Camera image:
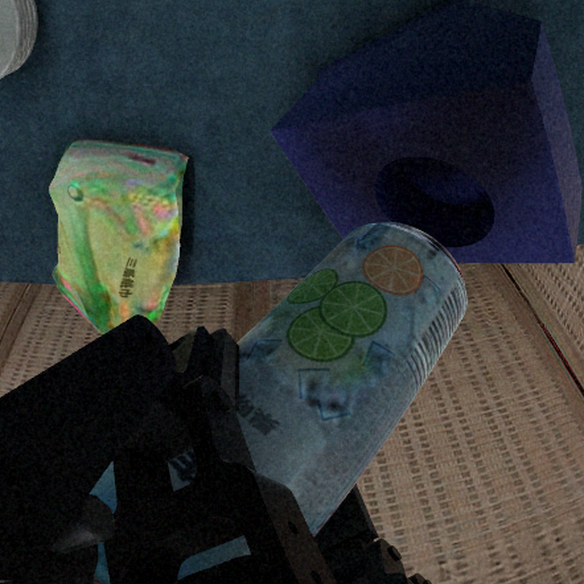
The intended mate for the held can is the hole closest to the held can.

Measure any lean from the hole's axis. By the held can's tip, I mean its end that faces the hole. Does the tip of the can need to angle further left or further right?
Further left
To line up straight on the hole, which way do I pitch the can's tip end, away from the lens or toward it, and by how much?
Toward the lens, 9.9°
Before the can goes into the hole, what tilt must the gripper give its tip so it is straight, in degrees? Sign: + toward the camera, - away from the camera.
+9.9°
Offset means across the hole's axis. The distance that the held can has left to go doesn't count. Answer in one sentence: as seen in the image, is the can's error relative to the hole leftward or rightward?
Its error is rightward.
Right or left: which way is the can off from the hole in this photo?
It's off to the right.
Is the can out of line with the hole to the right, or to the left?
right
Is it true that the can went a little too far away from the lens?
No
